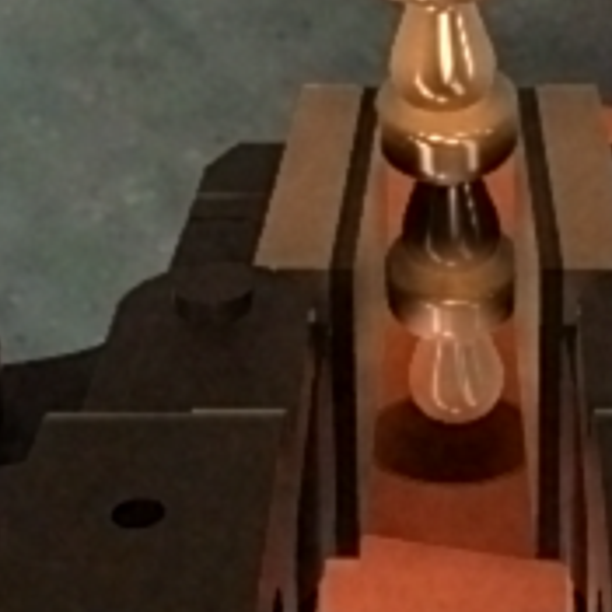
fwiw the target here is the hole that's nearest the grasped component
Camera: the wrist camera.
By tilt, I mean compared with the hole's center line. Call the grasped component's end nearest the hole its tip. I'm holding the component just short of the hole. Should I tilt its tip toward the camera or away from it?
Toward the camera.
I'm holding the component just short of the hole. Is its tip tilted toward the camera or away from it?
Away from the camera.
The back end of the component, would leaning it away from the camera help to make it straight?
Yes
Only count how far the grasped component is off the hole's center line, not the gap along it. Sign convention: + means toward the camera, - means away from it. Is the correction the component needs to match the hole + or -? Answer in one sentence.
The correction is -.
